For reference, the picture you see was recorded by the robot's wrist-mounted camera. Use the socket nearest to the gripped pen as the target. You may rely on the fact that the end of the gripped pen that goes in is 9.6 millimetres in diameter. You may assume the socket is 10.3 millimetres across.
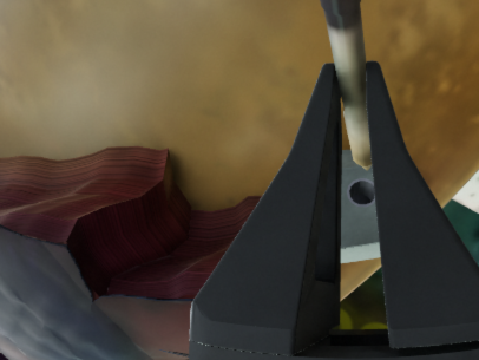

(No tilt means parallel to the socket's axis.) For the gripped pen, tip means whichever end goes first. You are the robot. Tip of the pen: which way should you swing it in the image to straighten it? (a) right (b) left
b
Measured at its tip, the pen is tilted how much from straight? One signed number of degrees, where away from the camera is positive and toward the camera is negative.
-2°
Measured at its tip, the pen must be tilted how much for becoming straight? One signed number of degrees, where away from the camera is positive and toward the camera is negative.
+2°
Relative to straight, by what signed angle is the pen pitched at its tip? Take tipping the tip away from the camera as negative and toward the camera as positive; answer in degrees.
+2°
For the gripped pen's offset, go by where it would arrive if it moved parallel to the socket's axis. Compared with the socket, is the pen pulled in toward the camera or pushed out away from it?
Pushed out
